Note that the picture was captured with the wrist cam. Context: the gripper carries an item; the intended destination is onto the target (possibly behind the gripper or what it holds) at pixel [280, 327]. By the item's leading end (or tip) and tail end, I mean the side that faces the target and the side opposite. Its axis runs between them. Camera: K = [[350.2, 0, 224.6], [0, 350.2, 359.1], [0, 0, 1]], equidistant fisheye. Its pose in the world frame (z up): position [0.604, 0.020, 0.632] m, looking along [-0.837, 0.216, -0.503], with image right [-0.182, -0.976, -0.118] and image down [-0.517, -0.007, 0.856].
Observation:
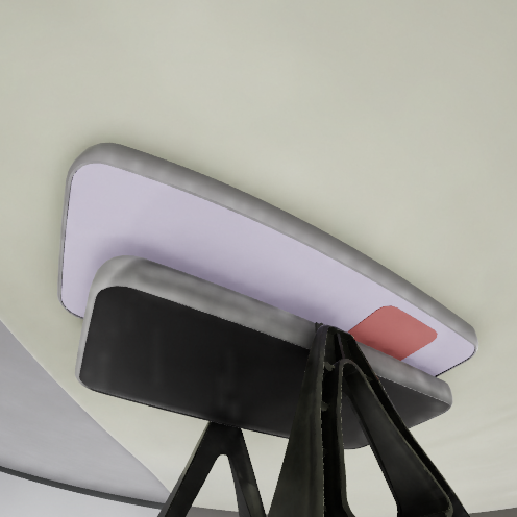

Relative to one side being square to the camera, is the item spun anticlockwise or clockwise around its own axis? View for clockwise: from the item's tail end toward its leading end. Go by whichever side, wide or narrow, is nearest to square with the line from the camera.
clockwise
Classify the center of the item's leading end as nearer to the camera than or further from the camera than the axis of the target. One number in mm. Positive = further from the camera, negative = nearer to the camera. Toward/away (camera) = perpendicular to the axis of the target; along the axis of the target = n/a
24.8
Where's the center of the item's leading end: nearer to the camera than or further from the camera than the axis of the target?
further
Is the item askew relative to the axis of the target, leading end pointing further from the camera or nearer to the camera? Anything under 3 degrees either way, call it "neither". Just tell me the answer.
neither
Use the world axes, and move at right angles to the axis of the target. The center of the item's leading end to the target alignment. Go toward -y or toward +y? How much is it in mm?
-y, 1.5 mm
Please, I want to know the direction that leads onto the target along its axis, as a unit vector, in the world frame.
[0.00, 0.00, -1.00]
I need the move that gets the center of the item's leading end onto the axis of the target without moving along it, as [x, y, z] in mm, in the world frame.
[24.8, -1.5, 0.0]
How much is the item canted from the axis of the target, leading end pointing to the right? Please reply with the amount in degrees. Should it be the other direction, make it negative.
-3
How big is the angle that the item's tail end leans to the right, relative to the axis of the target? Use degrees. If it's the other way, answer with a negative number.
3
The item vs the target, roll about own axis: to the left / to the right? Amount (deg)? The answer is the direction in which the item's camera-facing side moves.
right, 2 degrees
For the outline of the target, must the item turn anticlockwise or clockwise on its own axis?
anticlockwise
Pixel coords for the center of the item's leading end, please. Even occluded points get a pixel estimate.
(279,376)
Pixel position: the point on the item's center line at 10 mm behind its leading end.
(279,399)
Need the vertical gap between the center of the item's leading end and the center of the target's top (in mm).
7.0 mm
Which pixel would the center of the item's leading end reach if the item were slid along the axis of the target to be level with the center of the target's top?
(279,362)
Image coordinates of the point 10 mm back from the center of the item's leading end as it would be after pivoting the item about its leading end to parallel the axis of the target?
(278,399)
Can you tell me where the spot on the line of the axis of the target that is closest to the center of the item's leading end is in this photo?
(279,343)
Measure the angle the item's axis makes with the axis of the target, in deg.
3 degrees
